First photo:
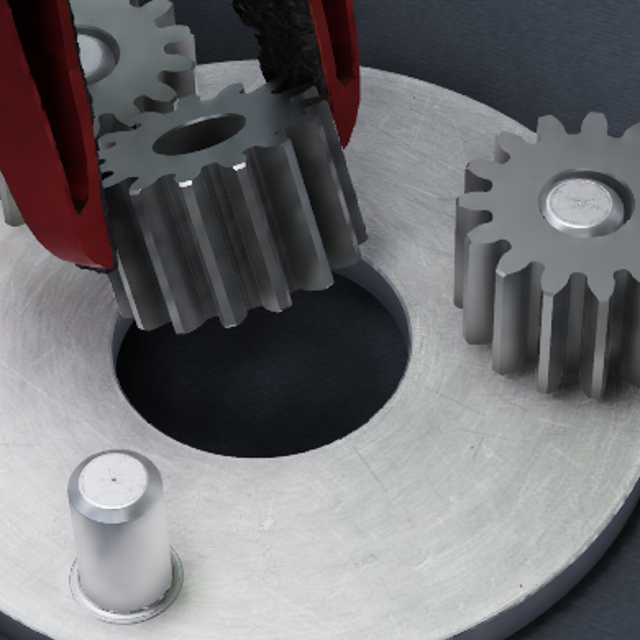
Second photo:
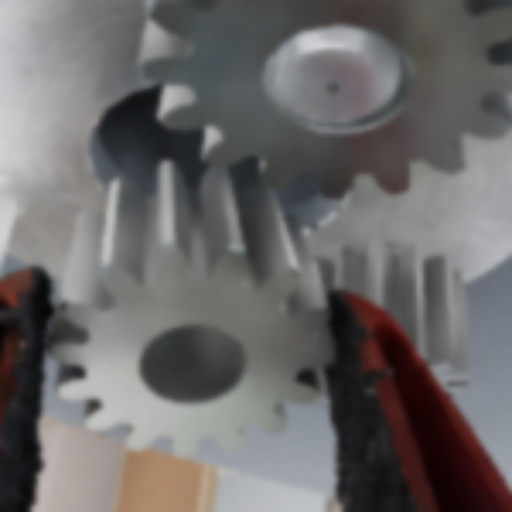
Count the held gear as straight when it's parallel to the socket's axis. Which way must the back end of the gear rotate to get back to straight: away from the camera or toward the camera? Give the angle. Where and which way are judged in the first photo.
Toward the camera, 26°

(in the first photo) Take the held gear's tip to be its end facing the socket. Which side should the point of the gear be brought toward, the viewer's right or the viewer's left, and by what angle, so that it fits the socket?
The viewer's left, 13°

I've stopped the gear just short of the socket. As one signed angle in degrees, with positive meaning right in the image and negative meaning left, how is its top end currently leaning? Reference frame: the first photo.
-13°

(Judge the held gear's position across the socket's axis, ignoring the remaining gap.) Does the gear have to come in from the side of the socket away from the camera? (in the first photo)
No

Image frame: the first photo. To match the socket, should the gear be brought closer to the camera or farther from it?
Farther

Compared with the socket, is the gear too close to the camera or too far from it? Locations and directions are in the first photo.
Too close

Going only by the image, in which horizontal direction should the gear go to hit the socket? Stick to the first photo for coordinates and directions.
Rightward
